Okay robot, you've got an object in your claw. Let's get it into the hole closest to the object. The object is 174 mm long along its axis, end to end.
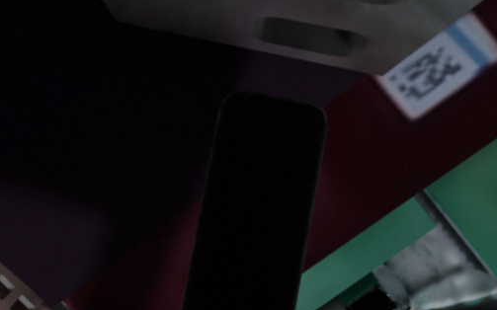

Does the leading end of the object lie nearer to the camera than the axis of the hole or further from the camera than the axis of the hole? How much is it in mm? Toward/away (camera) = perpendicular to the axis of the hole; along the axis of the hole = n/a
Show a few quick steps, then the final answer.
Leading end at [275, 98], hole at [306, 37]
Gap along the axis ≈ 13.7 mm
Pushed straight in, it lands at [286, 41]
Its miss has a component of 7.4 px further from the camera
Scale that way ≈ 1.47 px/mm
Offset = 7.4 / 1.47 = 5.0 mm
=> further, 5.0 mm
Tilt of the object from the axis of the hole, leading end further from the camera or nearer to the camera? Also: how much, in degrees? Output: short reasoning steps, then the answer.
If it were straight, the object would be seen about 78° from end-on
It's seen about 78° from end-on
Its rear end leans 78 - 78 = 0°
=> 0°
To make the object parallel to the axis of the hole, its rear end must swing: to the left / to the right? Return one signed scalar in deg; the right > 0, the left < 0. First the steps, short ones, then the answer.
Leading end at [275, 98]
30 mm back along its center line: [250, 233]
If it were straight, that would be at [247, 232]
The difference has a component of 2.4 px to the right
At about 4.73 px/mm, that's 2.4 / 4.73 = 0.5 mm
Its rear end leans asin(0.5 / 30) = 1° that way, so its leading end points to the left
=> -1
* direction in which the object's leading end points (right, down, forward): [0.21, -0.96, 0.19]
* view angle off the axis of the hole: 70°
